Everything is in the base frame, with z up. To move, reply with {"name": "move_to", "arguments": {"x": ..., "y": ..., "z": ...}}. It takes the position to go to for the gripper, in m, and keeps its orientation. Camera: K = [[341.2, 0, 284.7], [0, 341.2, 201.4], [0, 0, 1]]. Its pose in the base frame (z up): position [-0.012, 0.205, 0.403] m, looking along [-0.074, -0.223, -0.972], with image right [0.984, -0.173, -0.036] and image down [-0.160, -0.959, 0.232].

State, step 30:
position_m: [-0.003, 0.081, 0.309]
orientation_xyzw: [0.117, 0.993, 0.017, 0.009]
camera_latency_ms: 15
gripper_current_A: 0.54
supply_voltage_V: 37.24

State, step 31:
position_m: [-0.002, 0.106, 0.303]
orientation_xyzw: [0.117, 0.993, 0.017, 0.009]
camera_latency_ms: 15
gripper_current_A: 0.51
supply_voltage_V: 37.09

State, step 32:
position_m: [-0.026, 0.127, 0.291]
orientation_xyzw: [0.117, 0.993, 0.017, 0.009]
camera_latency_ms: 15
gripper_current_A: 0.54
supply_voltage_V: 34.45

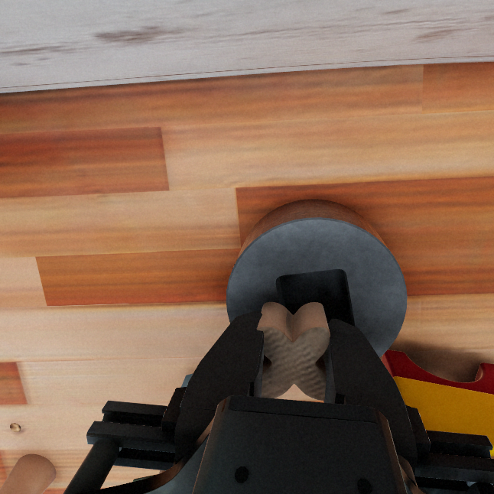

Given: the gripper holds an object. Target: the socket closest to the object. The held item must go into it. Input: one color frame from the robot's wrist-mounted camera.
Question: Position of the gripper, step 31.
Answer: [-0.002, 0.106, 0.303]

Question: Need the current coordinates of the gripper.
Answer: [-0.026, 0.127, 0.291]

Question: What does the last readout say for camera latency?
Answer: 15 ms

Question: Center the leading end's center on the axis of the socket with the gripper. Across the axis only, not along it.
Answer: {"name": "move_to", "arguments": {"x": -0.016, "y": 0.136, "z": 0.291}}
